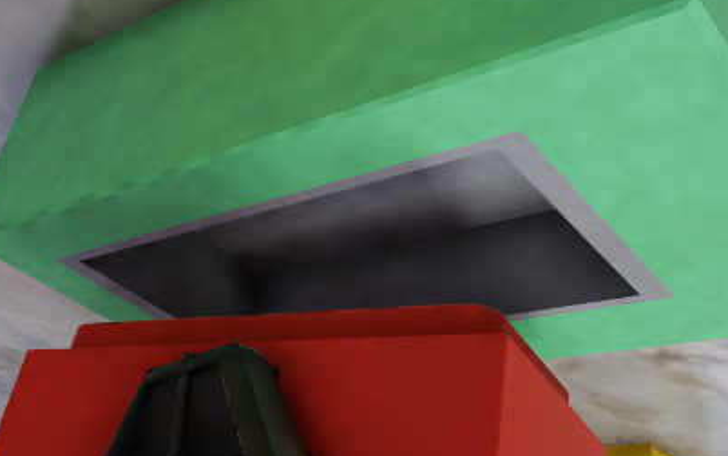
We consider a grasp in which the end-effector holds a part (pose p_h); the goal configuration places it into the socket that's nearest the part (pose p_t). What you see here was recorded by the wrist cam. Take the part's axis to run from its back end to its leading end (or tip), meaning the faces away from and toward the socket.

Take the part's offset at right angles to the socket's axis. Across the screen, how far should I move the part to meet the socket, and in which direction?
1.6 mm to the right

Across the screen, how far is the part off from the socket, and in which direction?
1.6 mm to the left

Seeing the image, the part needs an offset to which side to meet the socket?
The right

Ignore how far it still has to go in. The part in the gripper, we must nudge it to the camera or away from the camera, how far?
To the camera, 4.2 mm.

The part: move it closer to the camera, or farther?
Closer

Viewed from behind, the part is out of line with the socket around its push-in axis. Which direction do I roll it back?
Counterclockwise

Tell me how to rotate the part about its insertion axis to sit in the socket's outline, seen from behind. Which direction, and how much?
Counterclockwise, 9.0 degrees

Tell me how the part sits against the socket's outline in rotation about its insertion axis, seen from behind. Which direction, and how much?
Clockwise, 9.0 degrees
